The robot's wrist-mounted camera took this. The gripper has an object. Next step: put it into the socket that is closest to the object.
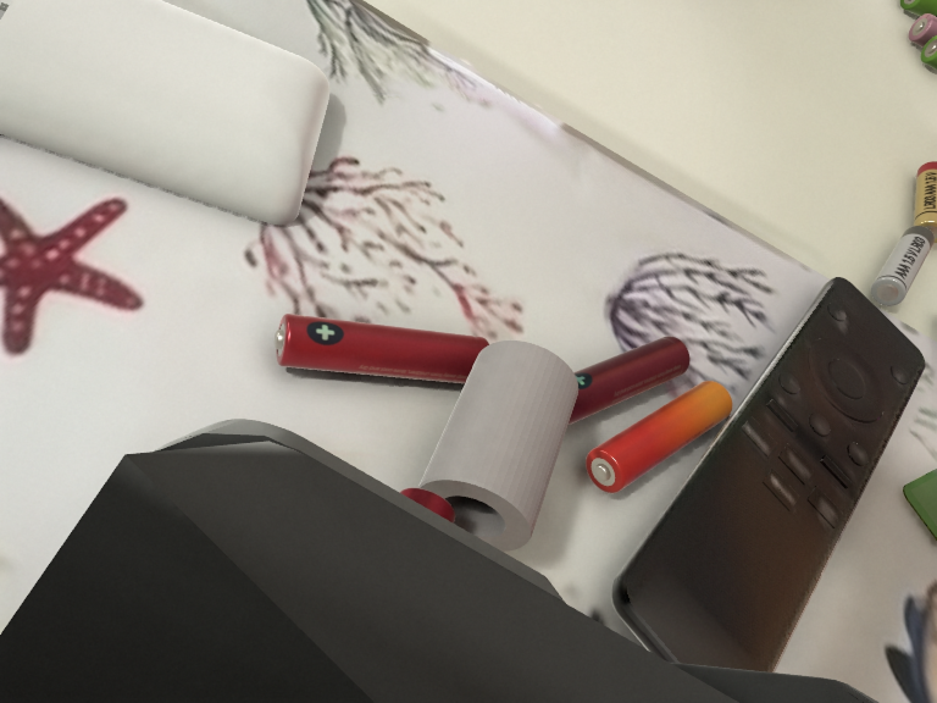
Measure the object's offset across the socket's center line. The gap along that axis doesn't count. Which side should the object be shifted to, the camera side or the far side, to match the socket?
The far side, 4.0 mm.
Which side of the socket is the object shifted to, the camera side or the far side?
The camera side, 4.0 mm.
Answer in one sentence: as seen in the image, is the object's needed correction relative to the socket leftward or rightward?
Its needed correction is rightward.
